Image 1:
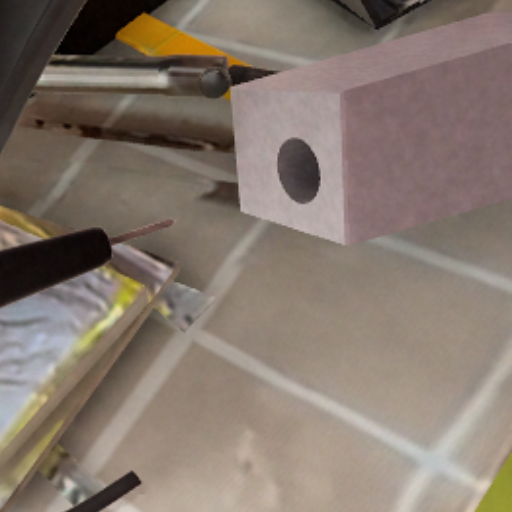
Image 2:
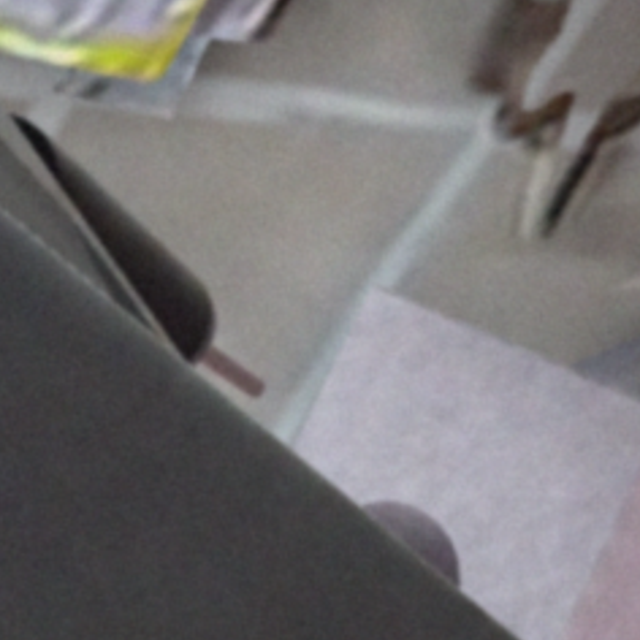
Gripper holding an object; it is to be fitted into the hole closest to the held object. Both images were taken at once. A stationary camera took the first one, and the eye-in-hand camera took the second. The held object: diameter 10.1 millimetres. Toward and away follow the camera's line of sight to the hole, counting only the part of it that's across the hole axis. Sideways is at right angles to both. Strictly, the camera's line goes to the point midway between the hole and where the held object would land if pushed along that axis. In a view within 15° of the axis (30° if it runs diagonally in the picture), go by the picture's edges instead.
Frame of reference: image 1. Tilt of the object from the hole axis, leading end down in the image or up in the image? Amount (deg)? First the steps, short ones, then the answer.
Leading end at [176, 220]
30 mm back along its center line: [16, 273]
If it were straight, that would be at [16, 266]
The difference has a component of 6.9 px down in the image
At about 5.57 px/mm, that's 6.9 / 5.57 = 1.2 mm
Its tail end leans asin(1.2 / 30) = 2° that way, so its leading end points up in the image
=> Up, 2 degrees
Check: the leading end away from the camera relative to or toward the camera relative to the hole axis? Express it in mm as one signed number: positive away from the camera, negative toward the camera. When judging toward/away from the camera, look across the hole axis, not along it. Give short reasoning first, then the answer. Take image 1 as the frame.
Image 1: leading end at [176, 220], hole at [297, 171]
Image 2: leading end at [265, 394], hole at [382, 582]
Let g be the gap along the axis, d the offset away from image 1's camera, and s the offset downward in image 1
s ≈ 2.3 mm
In image 1 it looks 19.8 mm out along the axis: 0.85 g + 0.53 d - 0.01 s = 19.8
In image 2 it looks -7.7 mm across the axis (down is positive): -0.96 d + 0.29 s = -7.7
Solving: g = 17.9 mm, d = 8.7 mm
=> 8.7
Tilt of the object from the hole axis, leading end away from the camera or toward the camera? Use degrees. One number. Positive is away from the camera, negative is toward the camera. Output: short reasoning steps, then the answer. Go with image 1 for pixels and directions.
If it were straight, the object would be seen about 66° from end-on
It's seen about 70° from end-on
Its tail end leans 70 - 66 = 4° away from the camera, so its leading end points toward the camera
=> -4
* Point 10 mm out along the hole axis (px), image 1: [240, 187]
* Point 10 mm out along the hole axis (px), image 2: [325, 555]
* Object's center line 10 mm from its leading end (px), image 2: [194, 346]
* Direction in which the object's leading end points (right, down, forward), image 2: [0.50, 0.37, 0.78]
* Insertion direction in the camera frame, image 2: [0.48, 0.31, 0.82]
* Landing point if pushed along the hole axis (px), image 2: [371, 454]
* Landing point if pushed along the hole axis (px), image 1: [272, 192]
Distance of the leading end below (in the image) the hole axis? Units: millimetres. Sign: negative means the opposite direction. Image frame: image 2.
-7.5
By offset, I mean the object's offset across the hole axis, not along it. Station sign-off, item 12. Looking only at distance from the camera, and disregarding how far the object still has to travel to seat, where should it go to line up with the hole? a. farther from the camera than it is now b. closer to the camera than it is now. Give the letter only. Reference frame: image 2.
b
